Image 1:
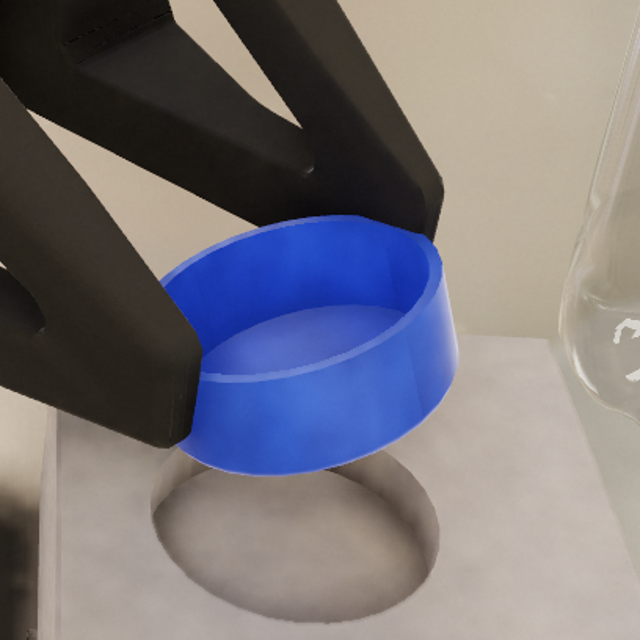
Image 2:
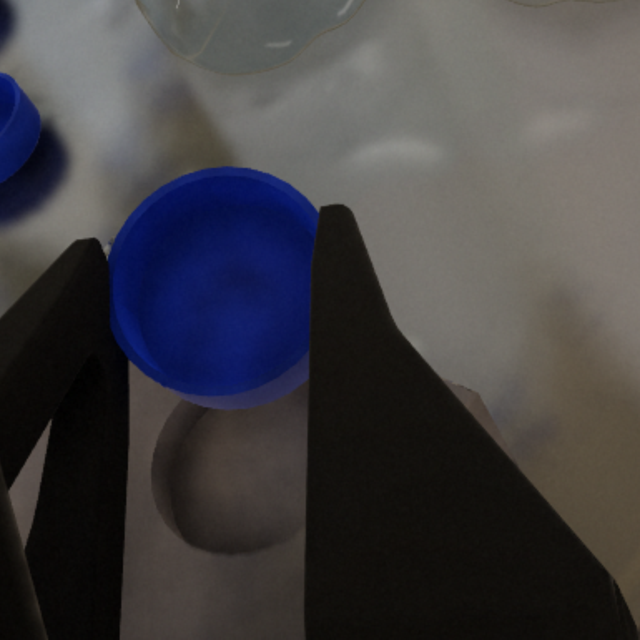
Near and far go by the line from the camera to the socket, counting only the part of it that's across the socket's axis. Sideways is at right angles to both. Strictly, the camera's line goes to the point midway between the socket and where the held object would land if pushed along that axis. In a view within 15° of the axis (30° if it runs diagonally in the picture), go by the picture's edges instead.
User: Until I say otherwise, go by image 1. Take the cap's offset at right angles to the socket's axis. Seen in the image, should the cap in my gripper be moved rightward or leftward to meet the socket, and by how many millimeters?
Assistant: Rightward, 1 mm
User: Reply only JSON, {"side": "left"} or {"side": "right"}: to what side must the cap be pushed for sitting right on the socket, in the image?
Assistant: {"side": "right"}
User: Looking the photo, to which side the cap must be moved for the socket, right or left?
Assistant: Right
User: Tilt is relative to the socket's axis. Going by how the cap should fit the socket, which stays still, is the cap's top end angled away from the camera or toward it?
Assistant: The top end is angled 3.2 degrees away from the camera.
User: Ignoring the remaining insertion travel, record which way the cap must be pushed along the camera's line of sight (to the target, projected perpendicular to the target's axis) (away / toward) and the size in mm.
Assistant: Away, 12 mm
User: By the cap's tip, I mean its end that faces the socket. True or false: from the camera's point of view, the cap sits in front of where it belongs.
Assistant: True
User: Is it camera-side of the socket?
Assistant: Yes.
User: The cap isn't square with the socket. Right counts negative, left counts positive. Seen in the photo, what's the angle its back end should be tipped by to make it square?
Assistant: -21.6°
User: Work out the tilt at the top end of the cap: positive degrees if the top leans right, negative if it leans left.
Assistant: -21.6°
